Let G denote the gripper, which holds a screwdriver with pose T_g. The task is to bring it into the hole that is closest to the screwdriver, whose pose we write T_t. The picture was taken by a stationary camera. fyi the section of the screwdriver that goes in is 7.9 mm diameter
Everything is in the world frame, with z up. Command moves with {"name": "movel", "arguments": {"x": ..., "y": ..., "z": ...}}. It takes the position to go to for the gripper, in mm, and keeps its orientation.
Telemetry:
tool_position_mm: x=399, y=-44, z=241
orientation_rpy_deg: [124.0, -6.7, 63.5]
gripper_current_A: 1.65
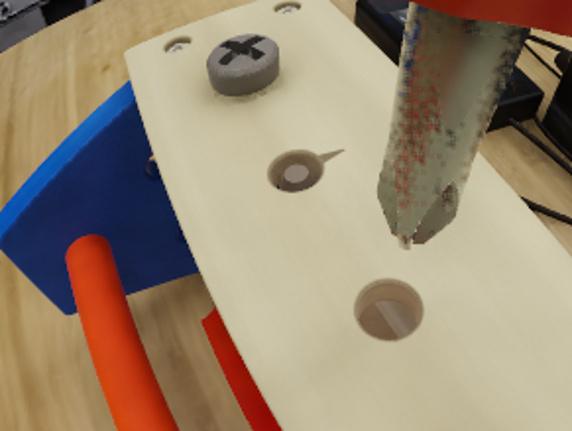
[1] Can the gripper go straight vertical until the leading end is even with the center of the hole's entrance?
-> {"name": "movel", "arguments": {"x": 399, "y": -44, "z": 222}}

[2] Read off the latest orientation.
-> [124.0, -6.7, 63.5]
